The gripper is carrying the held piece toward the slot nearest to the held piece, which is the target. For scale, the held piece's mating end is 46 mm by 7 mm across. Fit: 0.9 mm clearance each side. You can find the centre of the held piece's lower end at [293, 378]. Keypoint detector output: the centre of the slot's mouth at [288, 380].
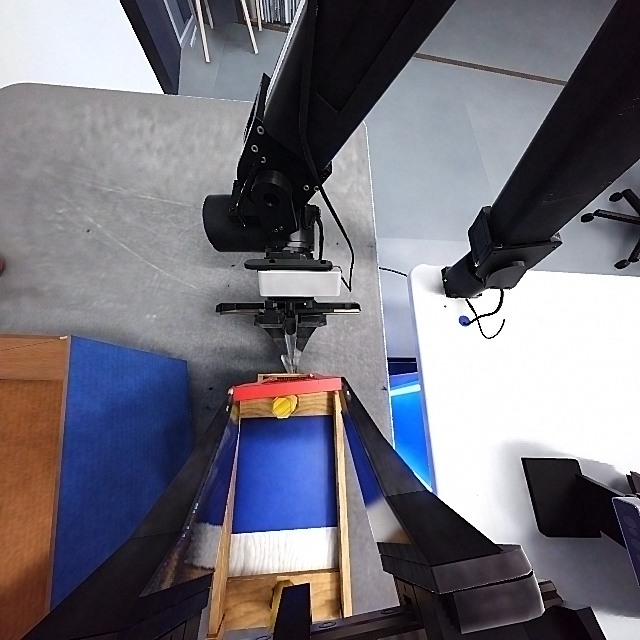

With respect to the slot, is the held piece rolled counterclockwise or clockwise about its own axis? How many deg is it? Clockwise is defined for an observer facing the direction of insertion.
counterclockwise, 4 deg
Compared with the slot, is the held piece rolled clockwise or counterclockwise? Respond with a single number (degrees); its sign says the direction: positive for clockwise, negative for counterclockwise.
-4
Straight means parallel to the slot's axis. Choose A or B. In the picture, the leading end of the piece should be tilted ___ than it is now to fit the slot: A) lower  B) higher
A
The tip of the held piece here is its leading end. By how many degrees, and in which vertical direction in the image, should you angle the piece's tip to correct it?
5° down
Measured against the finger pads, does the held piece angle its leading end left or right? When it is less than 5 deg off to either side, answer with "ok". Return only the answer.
ok
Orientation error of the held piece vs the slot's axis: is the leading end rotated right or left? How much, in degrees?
left, 1 deg
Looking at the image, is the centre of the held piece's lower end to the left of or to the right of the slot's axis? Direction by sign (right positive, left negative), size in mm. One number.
6.3
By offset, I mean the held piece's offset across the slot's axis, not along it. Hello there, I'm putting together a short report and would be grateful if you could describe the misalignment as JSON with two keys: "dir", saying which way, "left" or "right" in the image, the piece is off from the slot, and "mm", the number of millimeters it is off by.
{"dir": "right", "mm": 6.3}
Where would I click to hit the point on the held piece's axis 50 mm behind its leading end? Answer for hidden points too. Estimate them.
[292, 382]
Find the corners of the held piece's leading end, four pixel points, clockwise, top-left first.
[271, 378], [315, 374], [316, 378], [271, 383]
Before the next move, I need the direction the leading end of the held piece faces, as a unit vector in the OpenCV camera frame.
[-0.09, 0.21, 0.97]
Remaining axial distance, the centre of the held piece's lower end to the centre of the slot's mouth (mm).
Unclear from nearly end-on: roughly 0 to 24 mm. A side view would settle it.
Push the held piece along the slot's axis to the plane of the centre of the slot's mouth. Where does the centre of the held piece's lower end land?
[294, 378]
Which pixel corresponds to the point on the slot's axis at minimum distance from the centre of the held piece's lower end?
[287, 380]
